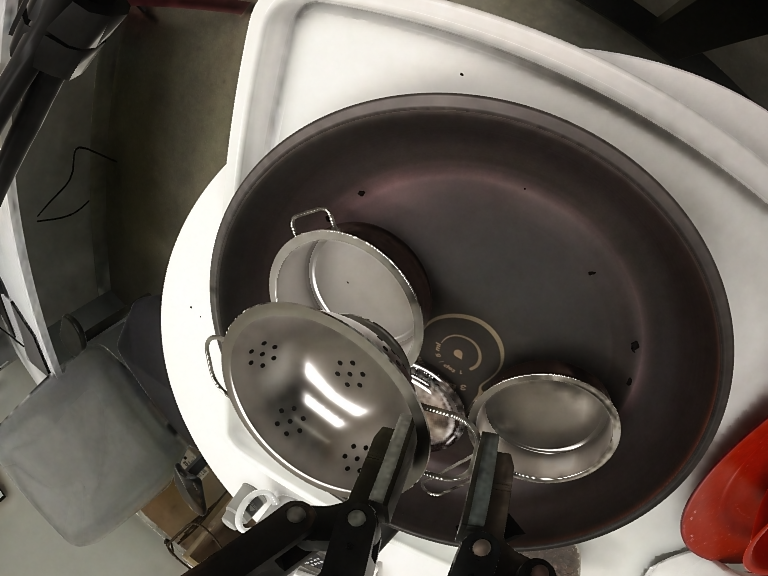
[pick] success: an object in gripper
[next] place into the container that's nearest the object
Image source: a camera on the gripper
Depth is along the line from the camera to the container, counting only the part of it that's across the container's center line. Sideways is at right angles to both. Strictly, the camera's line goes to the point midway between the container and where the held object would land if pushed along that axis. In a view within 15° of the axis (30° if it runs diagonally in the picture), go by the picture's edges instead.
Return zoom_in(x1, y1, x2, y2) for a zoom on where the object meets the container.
zoom_in(180, 70, 630, 520)
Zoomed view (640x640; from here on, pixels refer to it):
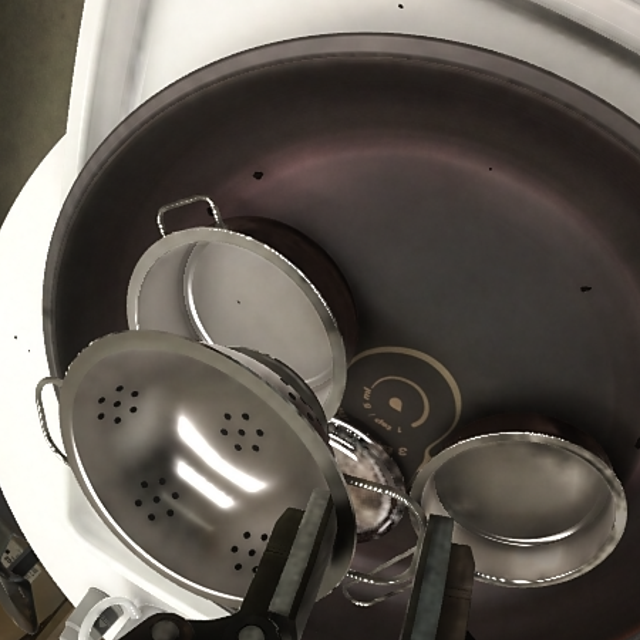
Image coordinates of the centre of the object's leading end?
[251, 421]
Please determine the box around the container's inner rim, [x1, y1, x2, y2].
[135, 240, 333, 438]
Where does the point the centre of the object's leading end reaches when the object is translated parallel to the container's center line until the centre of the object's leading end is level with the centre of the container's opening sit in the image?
[289, 372]
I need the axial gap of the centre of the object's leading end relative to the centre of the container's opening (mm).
32.4 mm
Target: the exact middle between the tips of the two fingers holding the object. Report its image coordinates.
[379, 522]
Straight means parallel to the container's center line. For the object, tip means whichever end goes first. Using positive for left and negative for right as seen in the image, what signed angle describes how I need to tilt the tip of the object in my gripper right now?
3.1°
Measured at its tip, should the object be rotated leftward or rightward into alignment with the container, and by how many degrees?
Leftward, 3.1°
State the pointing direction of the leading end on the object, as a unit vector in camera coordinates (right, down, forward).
[0.40, -0.35, 0.85]
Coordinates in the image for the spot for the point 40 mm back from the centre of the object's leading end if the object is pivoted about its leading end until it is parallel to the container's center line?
[189, 500]
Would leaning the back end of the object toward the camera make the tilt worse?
Yes
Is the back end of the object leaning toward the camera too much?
Yes
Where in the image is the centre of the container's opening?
[226, 348]
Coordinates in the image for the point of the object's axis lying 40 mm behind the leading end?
[188, 491]
